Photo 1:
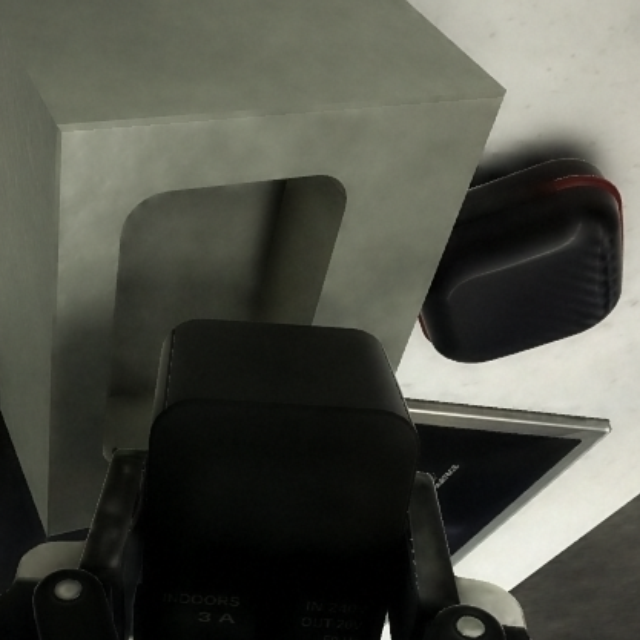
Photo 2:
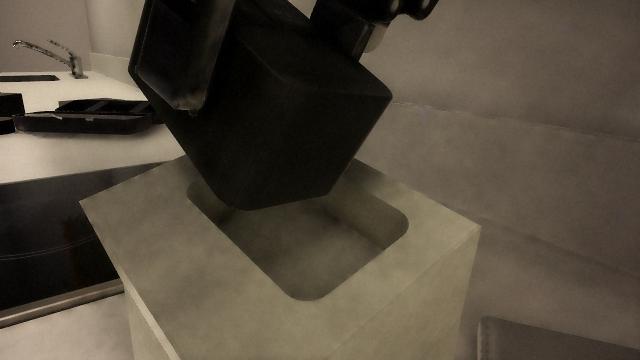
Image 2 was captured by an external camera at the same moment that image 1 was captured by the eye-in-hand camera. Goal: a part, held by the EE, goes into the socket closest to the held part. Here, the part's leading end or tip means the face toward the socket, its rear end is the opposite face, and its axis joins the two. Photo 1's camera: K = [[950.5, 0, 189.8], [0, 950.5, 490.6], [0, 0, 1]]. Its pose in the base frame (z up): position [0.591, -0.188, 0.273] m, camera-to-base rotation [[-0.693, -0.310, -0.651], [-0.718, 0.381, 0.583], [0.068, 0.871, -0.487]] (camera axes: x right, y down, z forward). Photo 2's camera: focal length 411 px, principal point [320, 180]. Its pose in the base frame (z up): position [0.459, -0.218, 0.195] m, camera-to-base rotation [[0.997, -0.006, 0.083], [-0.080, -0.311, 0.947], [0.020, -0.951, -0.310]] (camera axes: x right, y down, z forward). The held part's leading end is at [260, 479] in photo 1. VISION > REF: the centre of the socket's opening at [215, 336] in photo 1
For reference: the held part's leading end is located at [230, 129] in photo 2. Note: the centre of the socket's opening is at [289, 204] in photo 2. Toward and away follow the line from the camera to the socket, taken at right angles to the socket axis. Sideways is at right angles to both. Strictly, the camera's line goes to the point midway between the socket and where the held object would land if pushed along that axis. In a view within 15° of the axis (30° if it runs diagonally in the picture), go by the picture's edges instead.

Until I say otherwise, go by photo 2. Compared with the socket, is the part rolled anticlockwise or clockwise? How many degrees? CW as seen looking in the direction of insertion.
1 degree anticlockwise
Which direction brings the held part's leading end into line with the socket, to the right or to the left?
right
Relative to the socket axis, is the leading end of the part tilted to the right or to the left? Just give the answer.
left
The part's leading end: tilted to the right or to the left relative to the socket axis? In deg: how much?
31 degrees left
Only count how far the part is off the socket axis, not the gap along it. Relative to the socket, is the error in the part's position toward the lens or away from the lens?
Away from the lens
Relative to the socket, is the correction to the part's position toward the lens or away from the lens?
Toward the lens
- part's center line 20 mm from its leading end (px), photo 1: [263, 526]
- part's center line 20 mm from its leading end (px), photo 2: [252, 80]
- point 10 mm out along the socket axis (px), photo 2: [286, 182]
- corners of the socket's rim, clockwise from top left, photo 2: [178, 188], [280, 139], [420, 222], [304, 312]
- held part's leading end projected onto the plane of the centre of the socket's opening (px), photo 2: [242, 183]
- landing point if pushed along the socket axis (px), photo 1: [219, 407]
